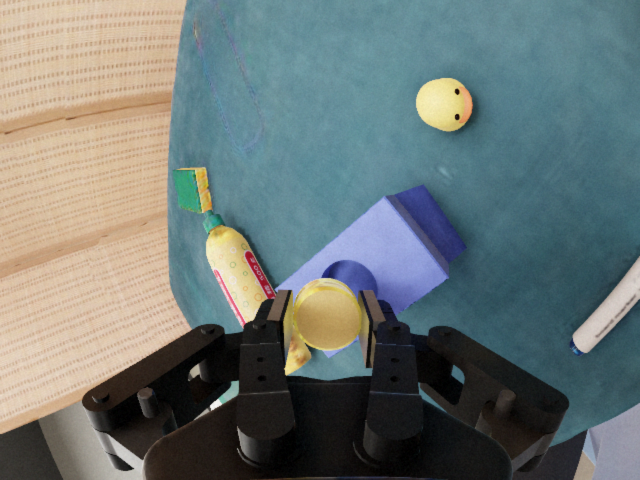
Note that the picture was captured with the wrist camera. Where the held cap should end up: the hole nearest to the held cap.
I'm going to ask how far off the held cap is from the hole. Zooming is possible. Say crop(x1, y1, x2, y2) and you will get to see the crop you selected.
crop(270, 240, 400, 370)
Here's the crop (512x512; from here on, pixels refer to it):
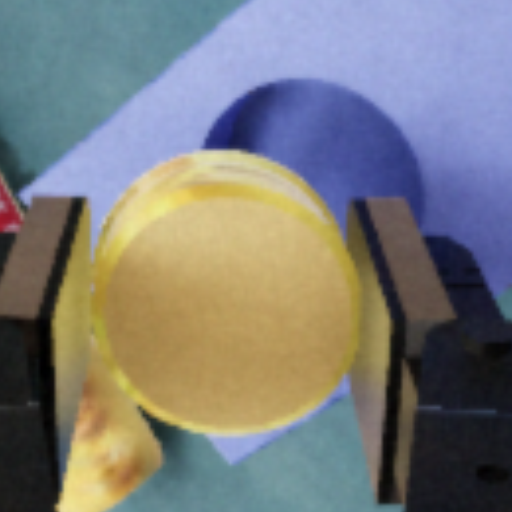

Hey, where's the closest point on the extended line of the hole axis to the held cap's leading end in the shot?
(253, 247)

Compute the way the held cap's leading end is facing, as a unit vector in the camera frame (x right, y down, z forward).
[0.00, -0.01, 1.00]

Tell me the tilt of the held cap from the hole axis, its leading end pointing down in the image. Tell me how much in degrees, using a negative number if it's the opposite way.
+9

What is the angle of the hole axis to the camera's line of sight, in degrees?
24

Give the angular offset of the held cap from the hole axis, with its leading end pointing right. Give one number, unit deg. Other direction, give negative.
-21

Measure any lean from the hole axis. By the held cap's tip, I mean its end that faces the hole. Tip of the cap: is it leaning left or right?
Left.

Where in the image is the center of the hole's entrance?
(307, 192)

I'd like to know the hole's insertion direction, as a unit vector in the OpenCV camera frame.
[0.36, -0.15, 0.92]

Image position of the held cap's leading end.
(219, 272)

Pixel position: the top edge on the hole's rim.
(310, 76)

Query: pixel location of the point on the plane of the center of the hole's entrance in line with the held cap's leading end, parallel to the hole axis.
(277, 216)

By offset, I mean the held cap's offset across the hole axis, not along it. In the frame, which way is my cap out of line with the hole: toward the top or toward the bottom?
bottom

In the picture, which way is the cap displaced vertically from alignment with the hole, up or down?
Down

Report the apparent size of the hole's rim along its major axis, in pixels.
235

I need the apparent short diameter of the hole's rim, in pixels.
213
